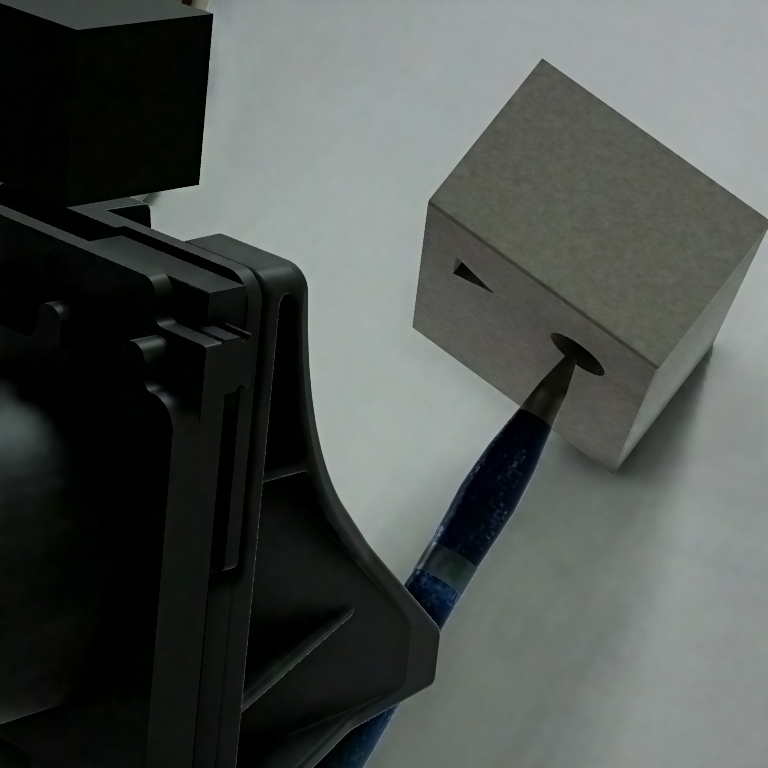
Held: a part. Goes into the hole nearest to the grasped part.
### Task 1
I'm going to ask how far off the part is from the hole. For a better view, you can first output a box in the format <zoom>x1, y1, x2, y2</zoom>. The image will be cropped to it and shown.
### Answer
<zoom>440, 320, 650, 530</zoom>
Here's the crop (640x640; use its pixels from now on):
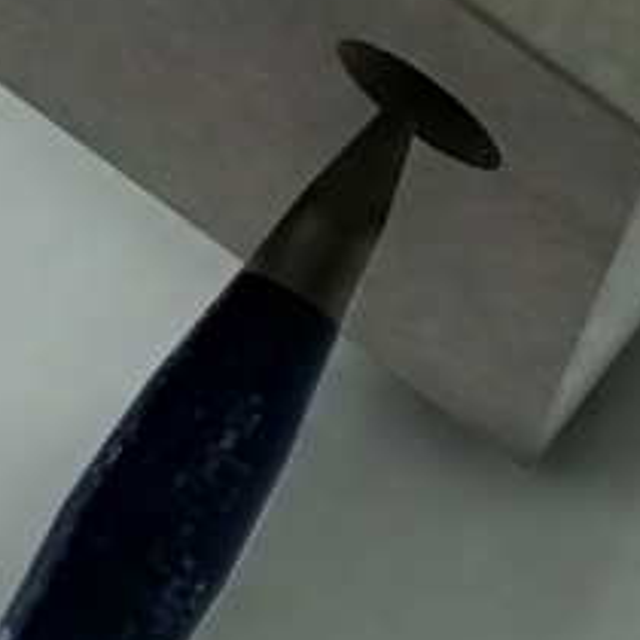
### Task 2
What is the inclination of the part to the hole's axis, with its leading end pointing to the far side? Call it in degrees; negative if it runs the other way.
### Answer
-2
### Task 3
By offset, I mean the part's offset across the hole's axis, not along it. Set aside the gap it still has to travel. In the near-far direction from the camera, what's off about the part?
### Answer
It's too far from the camera.
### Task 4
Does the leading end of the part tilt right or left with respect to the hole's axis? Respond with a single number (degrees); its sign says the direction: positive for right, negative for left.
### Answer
-7
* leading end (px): (400, 115)
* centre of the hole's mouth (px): (418, 104)
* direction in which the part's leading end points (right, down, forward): [0.51, -0.84, 0.19]
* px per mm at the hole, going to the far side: 4.3
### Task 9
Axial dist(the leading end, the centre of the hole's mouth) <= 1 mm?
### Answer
yes
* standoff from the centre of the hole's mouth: 0.2 mm
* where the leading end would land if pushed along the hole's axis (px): (402, 113)
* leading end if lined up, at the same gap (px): (417, 106)
